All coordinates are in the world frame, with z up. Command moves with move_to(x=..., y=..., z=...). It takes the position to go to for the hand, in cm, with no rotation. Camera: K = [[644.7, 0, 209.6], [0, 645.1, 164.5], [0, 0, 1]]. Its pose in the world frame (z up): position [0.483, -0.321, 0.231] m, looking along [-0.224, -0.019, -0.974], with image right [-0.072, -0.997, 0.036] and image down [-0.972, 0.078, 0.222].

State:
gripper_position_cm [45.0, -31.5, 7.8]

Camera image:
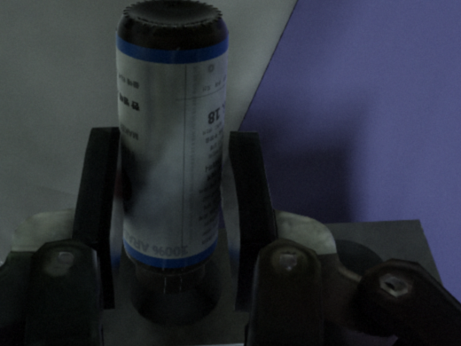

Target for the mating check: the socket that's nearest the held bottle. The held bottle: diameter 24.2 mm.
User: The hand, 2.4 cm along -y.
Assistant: move_to(x=45.0, y=-33.9, z=7.8)
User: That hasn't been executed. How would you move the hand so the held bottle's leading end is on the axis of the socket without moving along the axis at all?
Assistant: move_to(x=44.9, y=-31.6, z=8.0)
